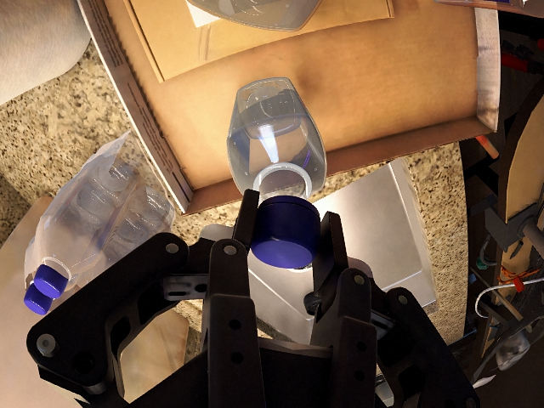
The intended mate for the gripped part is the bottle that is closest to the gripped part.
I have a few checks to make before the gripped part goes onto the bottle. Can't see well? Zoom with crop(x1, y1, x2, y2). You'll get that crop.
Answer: crop(210, 130, 350, 270)
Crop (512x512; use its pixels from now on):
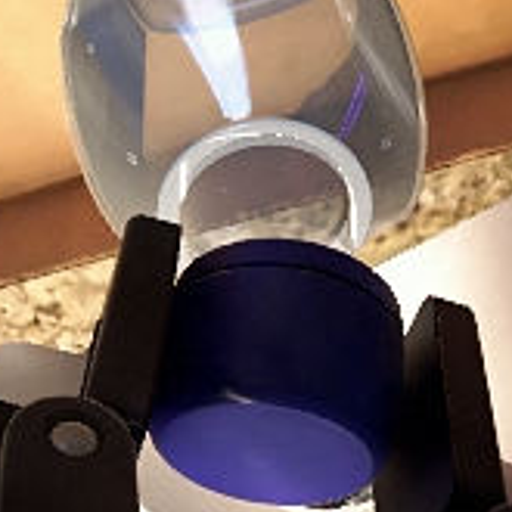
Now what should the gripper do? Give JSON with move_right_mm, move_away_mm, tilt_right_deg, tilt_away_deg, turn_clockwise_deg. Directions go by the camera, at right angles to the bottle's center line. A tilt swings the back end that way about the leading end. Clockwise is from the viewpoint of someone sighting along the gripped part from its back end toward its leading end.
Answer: {"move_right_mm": -0.9, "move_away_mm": 3.0, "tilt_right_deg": 14, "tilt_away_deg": -13, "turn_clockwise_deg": 0}
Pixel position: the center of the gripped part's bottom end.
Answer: (287, 309)
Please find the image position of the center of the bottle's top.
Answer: (277, 290)
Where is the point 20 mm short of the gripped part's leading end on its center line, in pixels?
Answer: (268, 443)
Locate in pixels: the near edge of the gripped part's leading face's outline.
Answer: (268, 233)
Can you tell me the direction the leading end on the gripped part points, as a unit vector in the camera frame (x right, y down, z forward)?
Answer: [0.15, -0.78, 0.61]
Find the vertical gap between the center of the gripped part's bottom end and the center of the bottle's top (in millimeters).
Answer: 8 mm
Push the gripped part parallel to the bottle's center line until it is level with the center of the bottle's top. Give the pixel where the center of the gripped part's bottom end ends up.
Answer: (281, 272)
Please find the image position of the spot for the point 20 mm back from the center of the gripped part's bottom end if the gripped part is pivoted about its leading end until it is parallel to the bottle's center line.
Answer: (305, 418)
